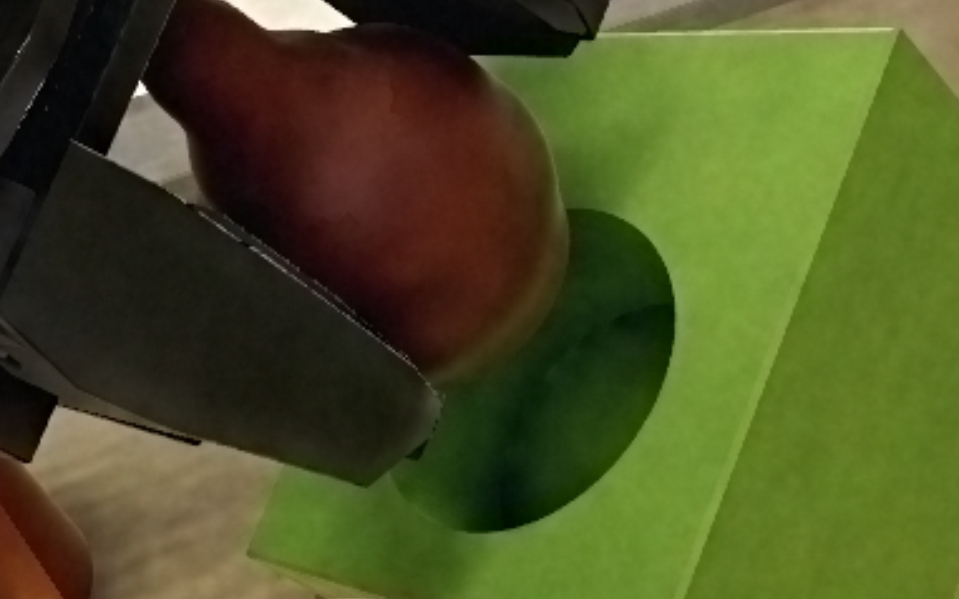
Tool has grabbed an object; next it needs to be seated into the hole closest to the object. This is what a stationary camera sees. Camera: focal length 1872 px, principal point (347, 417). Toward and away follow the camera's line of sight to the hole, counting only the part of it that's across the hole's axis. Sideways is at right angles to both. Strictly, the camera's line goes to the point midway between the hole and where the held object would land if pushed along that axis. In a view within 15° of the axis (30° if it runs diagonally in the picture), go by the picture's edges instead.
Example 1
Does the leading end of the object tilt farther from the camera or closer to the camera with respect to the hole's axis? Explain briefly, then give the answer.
If it were straight, the object would be seen about 49° from end-on
It's seen about 43° from end-on
Its back end leans 49 - 43 = 6° closer to the camera, so its leading end points farther from the camera
Final answer: farther
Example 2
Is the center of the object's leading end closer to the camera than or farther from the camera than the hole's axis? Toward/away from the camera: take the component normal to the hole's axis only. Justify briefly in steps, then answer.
Leading end at (454, 274), hole at (520, 366)
Gap along the axis ≈ 1.9 mm
Pushed straight in, it lands at (466, 282)
Its miss has a component of 93.2 px farther from the camera
Scale that way ≈ 7.21 px/mm
Offset = 93.2 / 7.21 = 12.9 mm
Final answer: farther
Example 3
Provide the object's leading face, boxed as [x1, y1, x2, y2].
[343, 155, 573, 397]
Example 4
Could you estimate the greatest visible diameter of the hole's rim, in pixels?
358 px
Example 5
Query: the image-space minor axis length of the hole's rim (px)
251 px
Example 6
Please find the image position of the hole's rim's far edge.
(426, 295)
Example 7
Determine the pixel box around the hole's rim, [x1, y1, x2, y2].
[380, 209, 675, 533]
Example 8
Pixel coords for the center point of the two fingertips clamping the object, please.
(424, 220)
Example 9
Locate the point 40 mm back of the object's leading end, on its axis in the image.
(195, 55)
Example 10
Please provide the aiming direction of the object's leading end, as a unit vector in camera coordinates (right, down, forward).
[0.57, 0.39, 0.73]
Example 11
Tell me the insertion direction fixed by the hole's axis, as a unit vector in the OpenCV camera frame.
[0.64, 0.40, 0.66]
